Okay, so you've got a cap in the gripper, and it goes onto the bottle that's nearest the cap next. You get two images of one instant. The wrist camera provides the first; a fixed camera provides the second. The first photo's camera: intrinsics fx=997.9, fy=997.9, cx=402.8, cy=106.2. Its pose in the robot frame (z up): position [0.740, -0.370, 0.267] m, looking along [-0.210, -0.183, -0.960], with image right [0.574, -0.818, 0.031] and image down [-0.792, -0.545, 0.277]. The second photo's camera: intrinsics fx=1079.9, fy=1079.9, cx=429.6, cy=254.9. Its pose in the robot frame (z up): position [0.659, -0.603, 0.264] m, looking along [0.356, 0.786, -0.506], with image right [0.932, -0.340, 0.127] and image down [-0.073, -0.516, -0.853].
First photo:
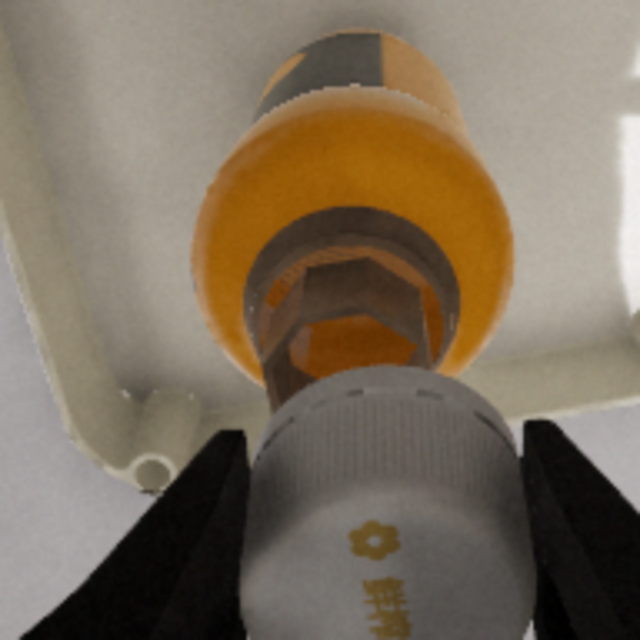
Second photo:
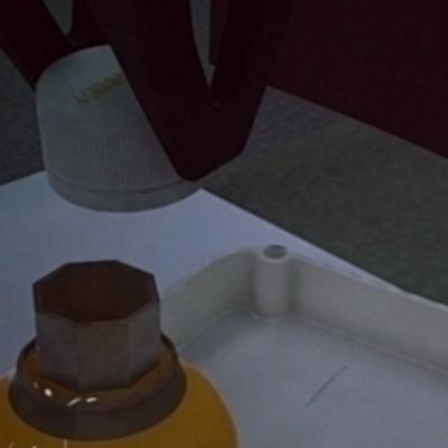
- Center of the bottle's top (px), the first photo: (349, 383)
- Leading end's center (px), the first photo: (386, 472)
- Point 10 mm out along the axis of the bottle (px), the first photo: (347, 423)
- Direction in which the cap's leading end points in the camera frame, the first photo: [-0.03, -0.39, 0.92]
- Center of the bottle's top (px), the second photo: (96, 291)
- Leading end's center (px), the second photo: (132, 168)
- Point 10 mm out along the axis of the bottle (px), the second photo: (94, 249)
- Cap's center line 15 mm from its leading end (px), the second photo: (123, 98)
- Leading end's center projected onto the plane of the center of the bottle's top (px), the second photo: (134, 291)
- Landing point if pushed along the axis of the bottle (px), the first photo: (383, 349)
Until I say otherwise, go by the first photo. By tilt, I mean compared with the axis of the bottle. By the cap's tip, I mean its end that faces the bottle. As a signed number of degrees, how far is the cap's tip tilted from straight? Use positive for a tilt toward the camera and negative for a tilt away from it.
+7°
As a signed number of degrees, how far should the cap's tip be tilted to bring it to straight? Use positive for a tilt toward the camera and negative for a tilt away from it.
-7°
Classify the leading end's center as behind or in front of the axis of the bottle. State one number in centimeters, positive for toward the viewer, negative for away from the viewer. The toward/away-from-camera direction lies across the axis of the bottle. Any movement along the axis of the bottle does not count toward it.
0.56
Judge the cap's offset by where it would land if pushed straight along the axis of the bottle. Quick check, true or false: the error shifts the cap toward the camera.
True
